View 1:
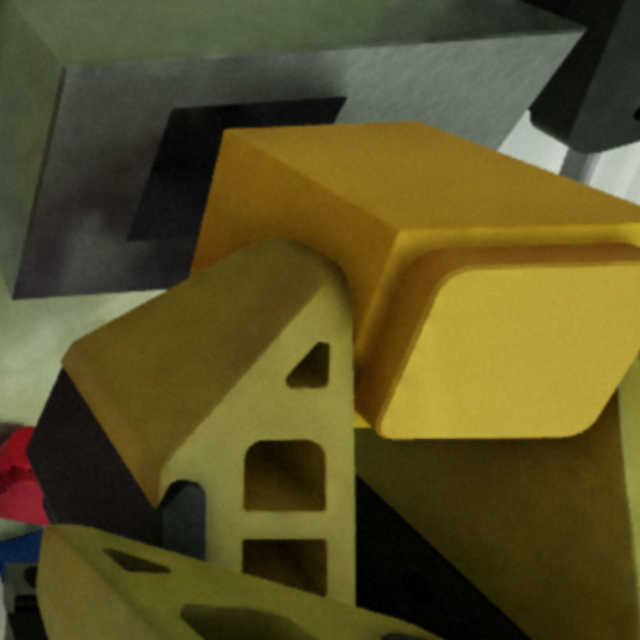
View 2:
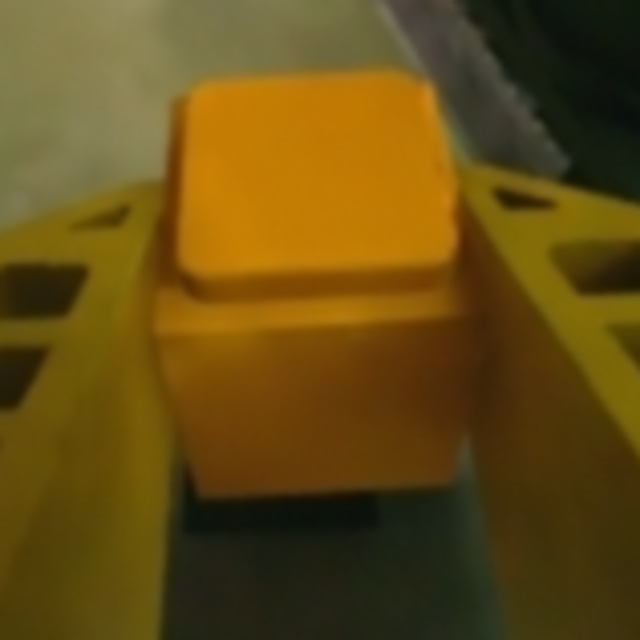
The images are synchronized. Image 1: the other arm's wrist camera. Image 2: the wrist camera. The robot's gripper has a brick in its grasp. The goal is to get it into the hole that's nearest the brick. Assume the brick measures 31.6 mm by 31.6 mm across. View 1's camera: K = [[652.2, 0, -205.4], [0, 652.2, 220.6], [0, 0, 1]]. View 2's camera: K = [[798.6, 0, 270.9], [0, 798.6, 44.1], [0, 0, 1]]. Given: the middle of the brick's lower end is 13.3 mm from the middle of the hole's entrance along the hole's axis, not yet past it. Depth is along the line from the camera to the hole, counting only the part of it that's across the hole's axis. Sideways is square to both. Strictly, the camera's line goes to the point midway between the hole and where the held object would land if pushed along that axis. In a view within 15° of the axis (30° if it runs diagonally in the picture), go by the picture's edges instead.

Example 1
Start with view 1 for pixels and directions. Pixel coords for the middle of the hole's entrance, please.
(228, 174)
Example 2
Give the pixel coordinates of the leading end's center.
(294, 208)
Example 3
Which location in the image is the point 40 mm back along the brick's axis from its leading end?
(496, 342)
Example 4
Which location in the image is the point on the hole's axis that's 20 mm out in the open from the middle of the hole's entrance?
(291, 240)
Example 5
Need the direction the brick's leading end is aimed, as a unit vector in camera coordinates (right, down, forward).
[0.05, -0.44, 0.90]
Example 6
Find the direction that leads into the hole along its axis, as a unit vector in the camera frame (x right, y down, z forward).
[-0.04, -0.63, 0.78]
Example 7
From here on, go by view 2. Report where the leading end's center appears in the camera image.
(316, 370)
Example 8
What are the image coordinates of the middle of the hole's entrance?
(283, 405)
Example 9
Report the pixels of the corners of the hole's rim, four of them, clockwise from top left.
(179, 301), (378, 297), (403, 527), (170, 534)
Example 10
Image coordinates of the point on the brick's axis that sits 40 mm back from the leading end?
(309, 179)
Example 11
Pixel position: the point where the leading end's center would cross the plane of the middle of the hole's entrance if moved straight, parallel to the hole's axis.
(310, 394)
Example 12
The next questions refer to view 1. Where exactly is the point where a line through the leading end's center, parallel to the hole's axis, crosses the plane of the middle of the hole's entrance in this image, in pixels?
(251, 166)
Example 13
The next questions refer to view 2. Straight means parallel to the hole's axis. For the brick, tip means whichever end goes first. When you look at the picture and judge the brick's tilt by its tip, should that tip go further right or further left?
The tip should go further left.
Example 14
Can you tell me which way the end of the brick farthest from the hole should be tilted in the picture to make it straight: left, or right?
Right
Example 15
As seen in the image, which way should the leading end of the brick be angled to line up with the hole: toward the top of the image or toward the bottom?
top
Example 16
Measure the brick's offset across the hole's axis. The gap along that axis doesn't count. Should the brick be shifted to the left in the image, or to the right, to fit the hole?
It should be shifted to the left.
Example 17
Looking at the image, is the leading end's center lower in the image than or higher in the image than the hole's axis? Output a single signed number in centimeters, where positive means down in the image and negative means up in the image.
-0.16
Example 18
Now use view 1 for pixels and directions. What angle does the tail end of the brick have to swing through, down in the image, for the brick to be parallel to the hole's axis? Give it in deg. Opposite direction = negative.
7
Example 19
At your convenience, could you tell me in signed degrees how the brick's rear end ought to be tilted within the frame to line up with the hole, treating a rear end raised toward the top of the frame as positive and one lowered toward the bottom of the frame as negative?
-7°
